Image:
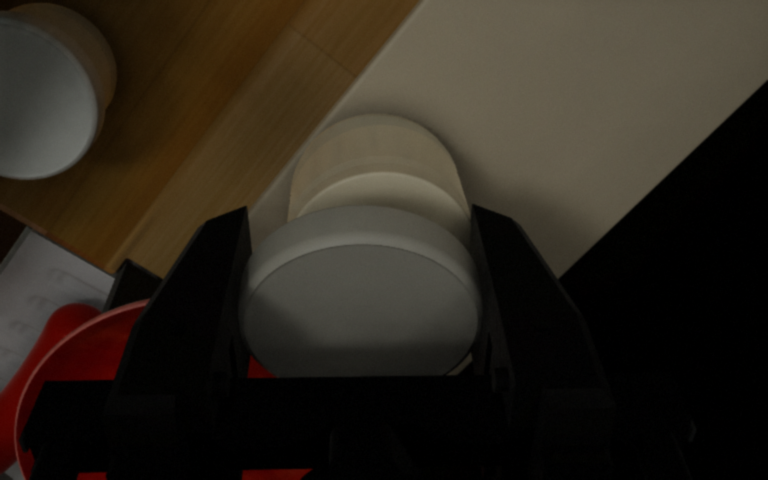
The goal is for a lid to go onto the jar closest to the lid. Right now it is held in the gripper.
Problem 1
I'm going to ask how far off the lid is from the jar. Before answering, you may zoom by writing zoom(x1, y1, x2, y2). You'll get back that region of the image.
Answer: zoom(100, 40, 540, 480)
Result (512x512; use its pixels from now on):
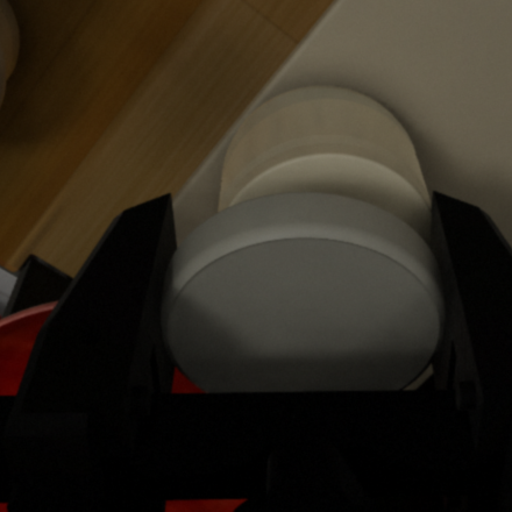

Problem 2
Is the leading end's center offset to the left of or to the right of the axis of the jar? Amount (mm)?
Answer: Left, 4 mm

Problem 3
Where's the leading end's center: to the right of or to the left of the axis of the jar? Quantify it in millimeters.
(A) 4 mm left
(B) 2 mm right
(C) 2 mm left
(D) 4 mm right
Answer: A

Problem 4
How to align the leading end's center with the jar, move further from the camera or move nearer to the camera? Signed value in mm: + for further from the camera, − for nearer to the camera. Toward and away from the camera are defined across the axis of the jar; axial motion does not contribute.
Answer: 0

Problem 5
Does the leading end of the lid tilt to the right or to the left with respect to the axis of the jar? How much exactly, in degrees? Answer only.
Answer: Right, 2 degrees

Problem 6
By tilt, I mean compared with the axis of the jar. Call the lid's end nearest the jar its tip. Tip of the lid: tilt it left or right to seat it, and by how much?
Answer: Left by 2°

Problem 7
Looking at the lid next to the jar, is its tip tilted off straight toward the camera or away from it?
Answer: Its tip is tilted off toward the camera.
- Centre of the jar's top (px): (327, 258)
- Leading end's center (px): (303, 295)
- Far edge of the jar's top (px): (333, 351)
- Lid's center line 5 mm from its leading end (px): (303, 318)
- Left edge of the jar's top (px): (214, 265)
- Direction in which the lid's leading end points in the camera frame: [-0.03, -0.68, 0.73]
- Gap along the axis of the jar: 11 mm
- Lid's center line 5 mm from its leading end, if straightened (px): (304, 312)
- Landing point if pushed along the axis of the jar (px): (302, 261)
